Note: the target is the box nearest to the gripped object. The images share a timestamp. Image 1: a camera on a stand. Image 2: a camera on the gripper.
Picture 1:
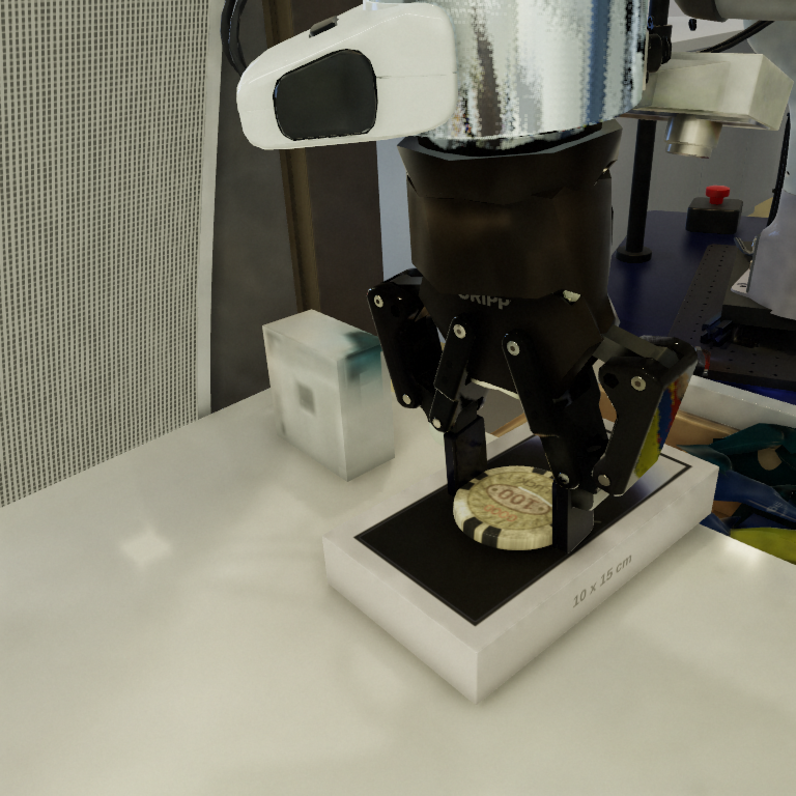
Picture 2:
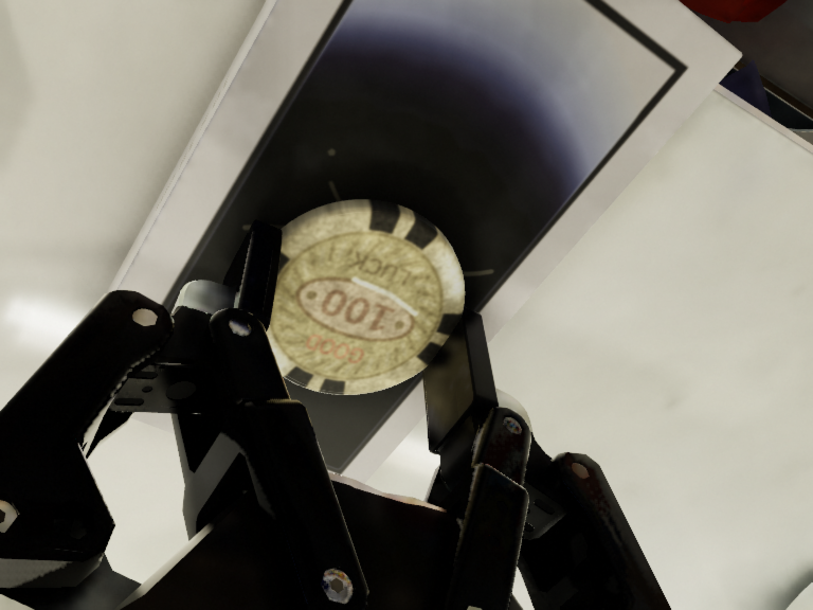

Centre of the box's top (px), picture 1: [529, 498]
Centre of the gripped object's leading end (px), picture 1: [516, 511]
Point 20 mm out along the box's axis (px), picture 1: [531, 464]
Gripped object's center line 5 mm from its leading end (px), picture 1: [516, 502]
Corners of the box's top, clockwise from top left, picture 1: [320, 534], [563, 400], [721, 466], [476, 653]
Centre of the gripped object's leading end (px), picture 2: [354, 296]
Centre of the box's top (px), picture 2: [369, 240]
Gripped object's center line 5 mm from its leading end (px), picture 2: [355, 307]
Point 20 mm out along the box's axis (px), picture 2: [373, 282]
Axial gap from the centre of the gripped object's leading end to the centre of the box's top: 3 mm
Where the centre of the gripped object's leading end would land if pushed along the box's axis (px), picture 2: [354, 290]
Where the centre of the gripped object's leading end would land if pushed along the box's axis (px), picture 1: [516, 517]

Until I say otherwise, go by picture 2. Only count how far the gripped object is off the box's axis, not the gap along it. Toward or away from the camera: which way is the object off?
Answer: Away from the camera

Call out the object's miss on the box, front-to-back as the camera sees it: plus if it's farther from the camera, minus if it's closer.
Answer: +15 mm

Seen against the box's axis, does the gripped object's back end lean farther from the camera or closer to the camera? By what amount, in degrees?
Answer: Closer, 0.9°

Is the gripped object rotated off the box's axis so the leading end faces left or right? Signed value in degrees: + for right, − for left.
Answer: -0.3

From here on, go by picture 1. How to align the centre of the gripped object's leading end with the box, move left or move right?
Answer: Right

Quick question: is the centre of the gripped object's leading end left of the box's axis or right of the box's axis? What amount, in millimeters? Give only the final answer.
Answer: Left, 6 mm
